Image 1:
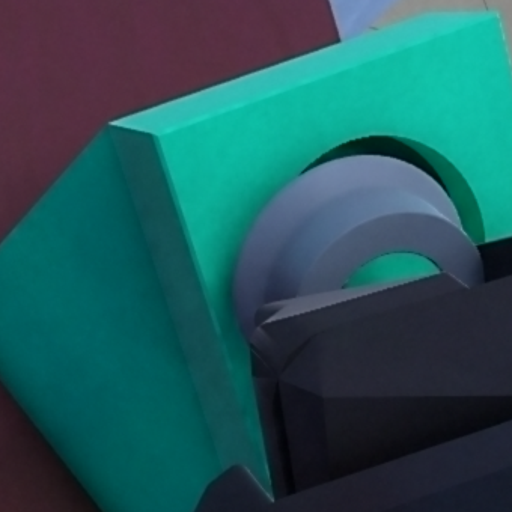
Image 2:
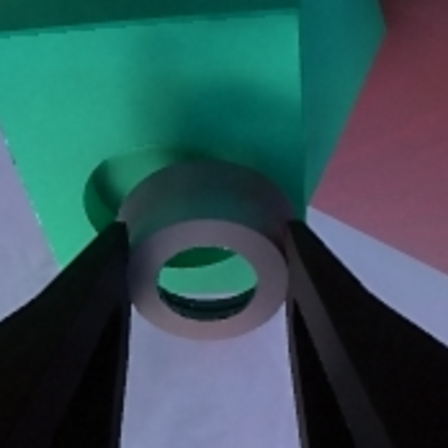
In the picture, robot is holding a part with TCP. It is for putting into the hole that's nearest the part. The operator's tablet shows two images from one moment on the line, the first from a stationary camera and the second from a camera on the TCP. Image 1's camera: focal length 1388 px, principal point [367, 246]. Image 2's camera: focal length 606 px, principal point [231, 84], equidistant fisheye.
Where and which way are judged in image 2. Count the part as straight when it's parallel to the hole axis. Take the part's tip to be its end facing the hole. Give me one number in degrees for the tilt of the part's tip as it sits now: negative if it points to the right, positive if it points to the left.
+2°

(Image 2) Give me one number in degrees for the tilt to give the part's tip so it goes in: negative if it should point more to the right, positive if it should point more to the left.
-2°

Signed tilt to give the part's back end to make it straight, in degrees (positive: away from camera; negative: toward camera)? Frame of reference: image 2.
+13°

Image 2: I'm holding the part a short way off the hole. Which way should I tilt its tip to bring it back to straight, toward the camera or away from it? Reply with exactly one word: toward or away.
toward

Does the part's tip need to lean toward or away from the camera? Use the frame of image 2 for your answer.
It needs to lean toward the camera.

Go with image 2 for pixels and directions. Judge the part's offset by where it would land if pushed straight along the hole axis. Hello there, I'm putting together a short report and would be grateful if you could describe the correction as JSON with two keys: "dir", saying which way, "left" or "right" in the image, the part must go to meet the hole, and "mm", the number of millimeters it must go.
{"dir": "left", "mm": 8}
